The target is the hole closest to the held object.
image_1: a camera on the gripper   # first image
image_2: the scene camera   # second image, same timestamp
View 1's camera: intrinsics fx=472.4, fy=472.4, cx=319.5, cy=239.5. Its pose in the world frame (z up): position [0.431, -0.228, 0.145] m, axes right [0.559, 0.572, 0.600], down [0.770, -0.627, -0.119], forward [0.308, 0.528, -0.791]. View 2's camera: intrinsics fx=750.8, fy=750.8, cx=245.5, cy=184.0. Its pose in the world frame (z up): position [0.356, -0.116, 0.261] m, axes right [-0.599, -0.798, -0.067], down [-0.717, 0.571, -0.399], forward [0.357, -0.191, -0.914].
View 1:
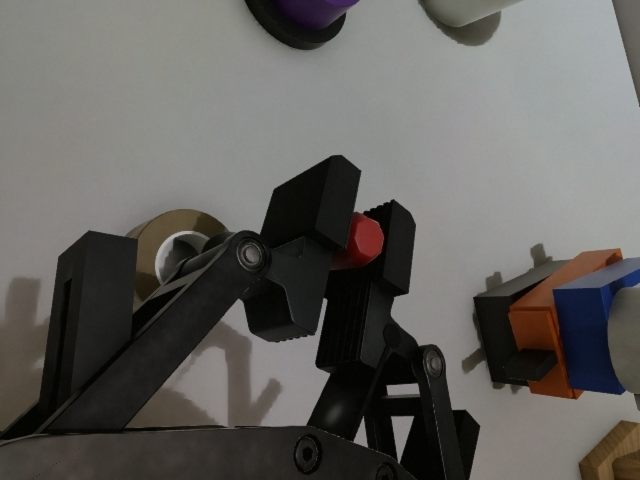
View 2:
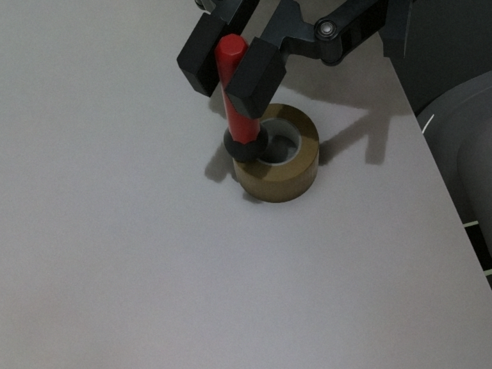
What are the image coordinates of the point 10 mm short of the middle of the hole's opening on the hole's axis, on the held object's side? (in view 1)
[205, 262]
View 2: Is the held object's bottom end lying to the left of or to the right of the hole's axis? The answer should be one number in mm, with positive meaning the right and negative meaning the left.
-10
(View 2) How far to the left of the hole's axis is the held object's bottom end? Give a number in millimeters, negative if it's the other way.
10
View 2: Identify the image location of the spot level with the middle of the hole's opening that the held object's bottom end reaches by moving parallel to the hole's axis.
[246, 143]
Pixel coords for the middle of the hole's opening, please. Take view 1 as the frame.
[190, 265]
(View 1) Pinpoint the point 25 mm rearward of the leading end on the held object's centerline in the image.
[271, 253]
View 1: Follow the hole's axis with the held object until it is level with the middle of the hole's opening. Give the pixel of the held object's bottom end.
[223, 260]
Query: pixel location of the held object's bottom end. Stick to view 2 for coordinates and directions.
[246, 141]
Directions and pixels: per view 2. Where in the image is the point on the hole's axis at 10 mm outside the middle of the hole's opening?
[273, 128]
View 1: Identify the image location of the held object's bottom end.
[226, 260]
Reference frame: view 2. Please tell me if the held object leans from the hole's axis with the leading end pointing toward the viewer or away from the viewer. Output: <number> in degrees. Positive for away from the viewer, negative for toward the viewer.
-1
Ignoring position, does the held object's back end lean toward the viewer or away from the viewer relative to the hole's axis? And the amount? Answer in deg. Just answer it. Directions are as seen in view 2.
away, 1°
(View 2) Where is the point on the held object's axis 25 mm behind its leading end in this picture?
[241, 106]
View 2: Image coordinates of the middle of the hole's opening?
[274, 141]
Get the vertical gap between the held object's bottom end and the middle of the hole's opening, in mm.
2 mm
